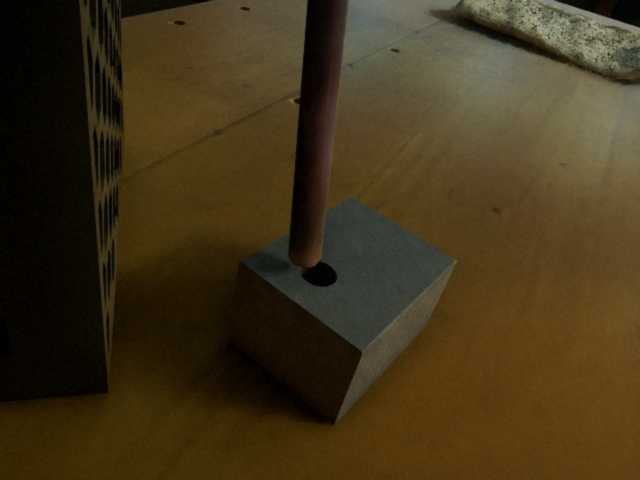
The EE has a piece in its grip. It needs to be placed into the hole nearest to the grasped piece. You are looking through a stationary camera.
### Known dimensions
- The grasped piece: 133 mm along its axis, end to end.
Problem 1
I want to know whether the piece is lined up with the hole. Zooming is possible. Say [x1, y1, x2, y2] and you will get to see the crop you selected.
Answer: [210, 150, 380, 320]
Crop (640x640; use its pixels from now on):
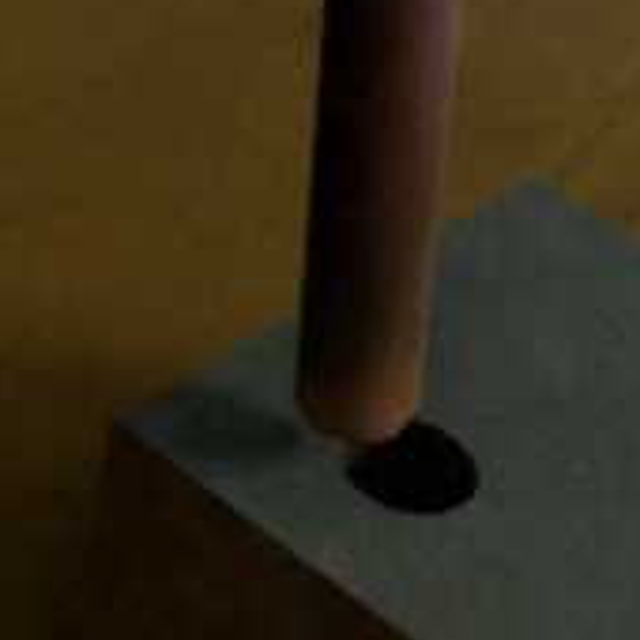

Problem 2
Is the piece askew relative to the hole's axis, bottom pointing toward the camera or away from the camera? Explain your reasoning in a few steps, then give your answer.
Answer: If it were straight, the piece would be seen about 50° from end-on
It's seen about 61° from end-on
Its rear end leans 61 - 50 = 11° away from the camera, so its bottom points toward the camera
Answer: toward

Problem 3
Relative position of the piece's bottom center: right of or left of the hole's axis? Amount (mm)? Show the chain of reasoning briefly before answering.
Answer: Bottom at (352, 421), hole at (407, 464)
Gap along the axis ≈ 3.8 mm
Pushed straight in, it lands at (343, 459)
Its miss has a component of 63.5 px left
Scale that way ≈ 13.36 px/mm
Offset = 63.5 / 13.36 = 4.8 mm
Answer: 4.8 mm left

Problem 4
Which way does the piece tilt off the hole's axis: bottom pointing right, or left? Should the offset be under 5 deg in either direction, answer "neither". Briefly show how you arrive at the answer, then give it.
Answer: Bottom at (352, 421)
20 mm back along its center line: (375, 167)
If it were straight, that would be at (408, 200)
The difference has a component of 40.9 px left
At about 14.7 px/mm, that's 40.9 / 14.7 = 2.8 mm
Its rear end leans asin(2.8 / 20) = 8° that way, so its bottom points right
Answer: right

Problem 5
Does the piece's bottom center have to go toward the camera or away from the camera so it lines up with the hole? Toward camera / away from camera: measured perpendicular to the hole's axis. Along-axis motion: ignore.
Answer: away

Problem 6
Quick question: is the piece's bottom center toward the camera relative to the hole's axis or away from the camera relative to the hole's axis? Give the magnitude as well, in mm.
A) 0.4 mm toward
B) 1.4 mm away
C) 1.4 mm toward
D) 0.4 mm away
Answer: C

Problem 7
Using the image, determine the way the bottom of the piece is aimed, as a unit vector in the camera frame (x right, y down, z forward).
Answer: [-0.09, 0.89, 0.44]

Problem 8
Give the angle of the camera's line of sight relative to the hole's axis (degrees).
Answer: 49

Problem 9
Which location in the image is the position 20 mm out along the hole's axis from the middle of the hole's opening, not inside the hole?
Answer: (466, 252)

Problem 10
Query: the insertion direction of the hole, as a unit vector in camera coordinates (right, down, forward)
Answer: [-0.20, 0.77, 0.61]
